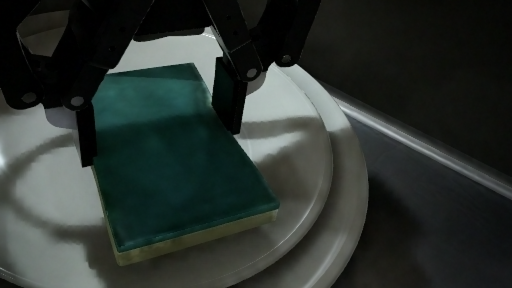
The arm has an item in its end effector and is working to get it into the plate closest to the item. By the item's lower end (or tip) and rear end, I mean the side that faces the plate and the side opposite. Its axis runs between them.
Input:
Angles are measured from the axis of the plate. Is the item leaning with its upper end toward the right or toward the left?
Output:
Its upper end is leaning toward the left.

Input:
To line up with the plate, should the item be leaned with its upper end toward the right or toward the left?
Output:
Its upper end should be leaned toward the right.

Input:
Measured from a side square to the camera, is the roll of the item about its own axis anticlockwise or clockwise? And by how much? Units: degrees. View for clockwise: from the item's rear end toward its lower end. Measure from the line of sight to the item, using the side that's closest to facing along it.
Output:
Anticlockwise, 19.1 degrees

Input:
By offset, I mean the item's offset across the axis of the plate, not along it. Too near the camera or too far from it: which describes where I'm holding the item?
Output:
Too near the camera.

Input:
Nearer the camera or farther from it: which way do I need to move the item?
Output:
Farther from it.

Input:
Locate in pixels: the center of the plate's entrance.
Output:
(141, 124)

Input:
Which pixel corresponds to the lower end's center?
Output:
(162, 156)

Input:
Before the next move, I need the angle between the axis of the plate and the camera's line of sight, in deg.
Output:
48.1 degrees

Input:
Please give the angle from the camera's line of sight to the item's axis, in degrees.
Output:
45.0 degrees

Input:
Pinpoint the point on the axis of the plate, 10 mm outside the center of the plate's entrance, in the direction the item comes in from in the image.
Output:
(141, 111)

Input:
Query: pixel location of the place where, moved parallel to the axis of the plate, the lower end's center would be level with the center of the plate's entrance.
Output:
(161, 160)
